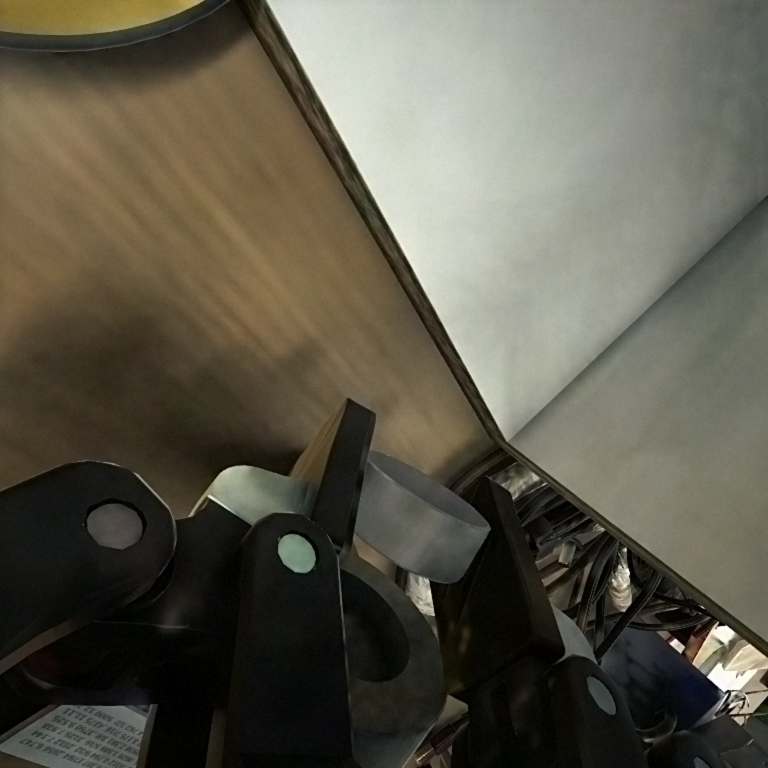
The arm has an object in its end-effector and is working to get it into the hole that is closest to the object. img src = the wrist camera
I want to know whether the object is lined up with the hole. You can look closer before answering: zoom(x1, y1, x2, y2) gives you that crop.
zoom(190, 430, 500, 740)
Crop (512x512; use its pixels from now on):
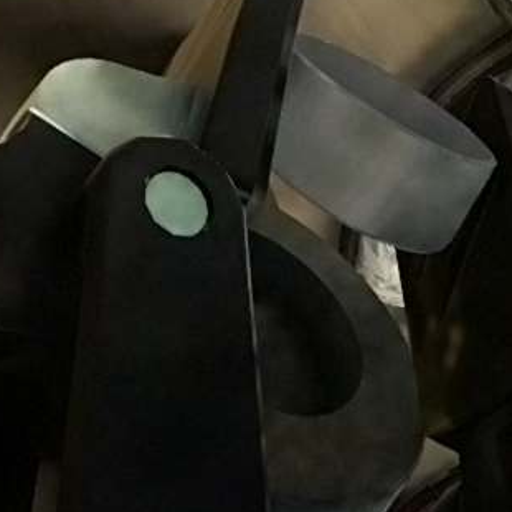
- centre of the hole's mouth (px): [258, 306]
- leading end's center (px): [339, 179]
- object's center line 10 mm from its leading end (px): [383, 104]
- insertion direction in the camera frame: [-0.51, 0.85, 0.15]
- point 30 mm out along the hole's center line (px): [391, 99]
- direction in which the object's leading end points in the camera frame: [-0.50, 0.87, 0.03]
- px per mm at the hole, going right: 8.6
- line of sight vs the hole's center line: 57.5°
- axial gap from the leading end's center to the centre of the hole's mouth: 18.6 mm
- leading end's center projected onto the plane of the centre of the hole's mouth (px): [259, 304]

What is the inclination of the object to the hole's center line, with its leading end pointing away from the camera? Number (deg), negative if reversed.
-6.7

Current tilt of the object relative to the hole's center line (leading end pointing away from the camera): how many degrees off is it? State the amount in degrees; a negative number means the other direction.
-6.7

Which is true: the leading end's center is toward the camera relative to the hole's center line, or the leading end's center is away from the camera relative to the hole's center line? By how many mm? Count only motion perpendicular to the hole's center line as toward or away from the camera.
away, 0.3 mm
